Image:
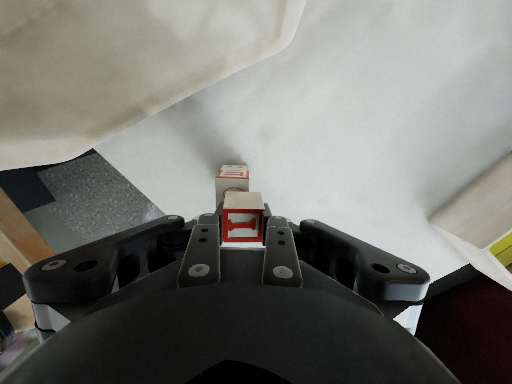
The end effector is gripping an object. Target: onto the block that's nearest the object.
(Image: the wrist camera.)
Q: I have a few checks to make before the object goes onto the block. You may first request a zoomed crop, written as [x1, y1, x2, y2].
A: [190, 150, 290, 250]
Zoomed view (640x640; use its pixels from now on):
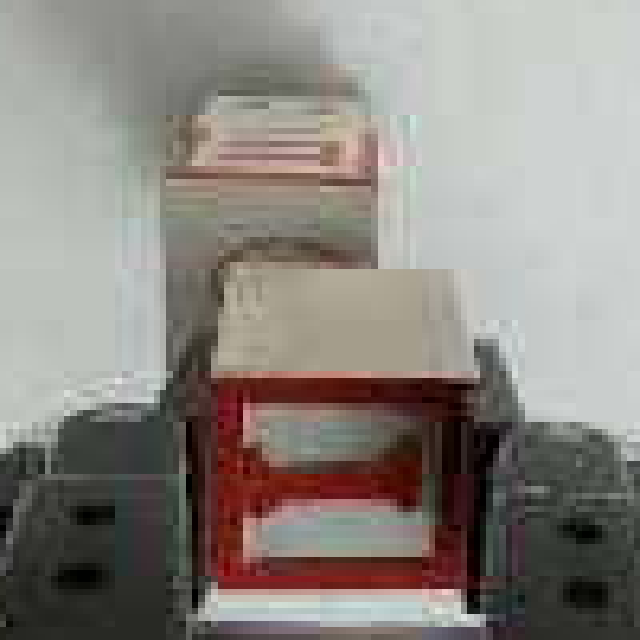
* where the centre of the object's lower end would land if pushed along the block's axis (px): (340, 347)
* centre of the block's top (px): (269, 280)

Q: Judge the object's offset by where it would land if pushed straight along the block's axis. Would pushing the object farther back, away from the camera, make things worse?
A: Yes

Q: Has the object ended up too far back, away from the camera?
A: Yes
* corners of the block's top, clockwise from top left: (157, 171), (381, 180), (373, 382), (163, 375)

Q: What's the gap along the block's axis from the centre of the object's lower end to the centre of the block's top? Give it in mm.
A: Can't tell exactly at this size: roughly 0 to 14 mm. A closer look would help.
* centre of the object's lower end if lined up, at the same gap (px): (265, 293)

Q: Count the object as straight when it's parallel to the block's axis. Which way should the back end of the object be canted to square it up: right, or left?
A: It should be canted left.

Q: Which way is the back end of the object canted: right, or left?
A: It's canted right.

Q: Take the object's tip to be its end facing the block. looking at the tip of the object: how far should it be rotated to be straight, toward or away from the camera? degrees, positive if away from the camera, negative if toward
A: +5°

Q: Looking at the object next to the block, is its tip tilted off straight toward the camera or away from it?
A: Its tip is tilted off toward the camera.

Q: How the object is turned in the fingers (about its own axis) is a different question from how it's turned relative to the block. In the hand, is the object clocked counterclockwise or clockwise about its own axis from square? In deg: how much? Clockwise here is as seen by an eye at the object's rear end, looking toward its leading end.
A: 0°
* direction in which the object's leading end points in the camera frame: [-0.08, -0.42, 0.90]
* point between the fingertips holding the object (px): (344, 405)
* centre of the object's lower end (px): (339, 362)
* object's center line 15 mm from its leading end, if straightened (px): (334, 410)
